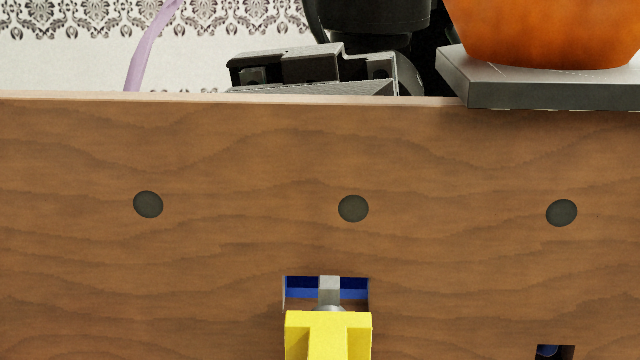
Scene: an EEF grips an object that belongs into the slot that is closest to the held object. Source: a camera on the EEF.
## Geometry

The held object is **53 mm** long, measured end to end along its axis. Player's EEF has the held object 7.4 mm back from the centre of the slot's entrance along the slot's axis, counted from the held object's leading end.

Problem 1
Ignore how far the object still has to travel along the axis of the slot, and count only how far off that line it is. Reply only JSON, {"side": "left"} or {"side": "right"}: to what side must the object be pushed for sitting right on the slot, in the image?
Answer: {"side": "left"}
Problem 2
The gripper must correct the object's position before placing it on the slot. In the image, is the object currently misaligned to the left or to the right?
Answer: To the right
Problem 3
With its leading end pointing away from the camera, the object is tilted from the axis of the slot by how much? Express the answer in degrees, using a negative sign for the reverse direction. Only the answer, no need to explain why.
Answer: -6
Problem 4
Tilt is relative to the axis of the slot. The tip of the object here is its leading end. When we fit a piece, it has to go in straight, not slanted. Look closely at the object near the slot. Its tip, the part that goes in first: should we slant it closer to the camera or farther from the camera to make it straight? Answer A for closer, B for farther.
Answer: B
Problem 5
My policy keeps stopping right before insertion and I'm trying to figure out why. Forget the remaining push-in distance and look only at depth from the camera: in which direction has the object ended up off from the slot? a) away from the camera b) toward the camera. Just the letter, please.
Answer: b
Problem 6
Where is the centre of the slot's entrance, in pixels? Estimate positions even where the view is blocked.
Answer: (326,295)
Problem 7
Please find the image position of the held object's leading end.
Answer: (328,307)
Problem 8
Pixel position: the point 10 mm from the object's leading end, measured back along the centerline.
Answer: (328,344)
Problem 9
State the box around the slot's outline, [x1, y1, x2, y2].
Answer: [282, 276, 370, 314]
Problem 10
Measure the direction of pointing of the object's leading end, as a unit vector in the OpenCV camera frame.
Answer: [0.02, -0.48, 0.88]
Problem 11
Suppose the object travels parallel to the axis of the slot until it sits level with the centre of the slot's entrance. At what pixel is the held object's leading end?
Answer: (329,286)
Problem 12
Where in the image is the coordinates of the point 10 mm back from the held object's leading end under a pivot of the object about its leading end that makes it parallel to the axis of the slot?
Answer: (328,339)
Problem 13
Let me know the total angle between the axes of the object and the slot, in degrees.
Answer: 6
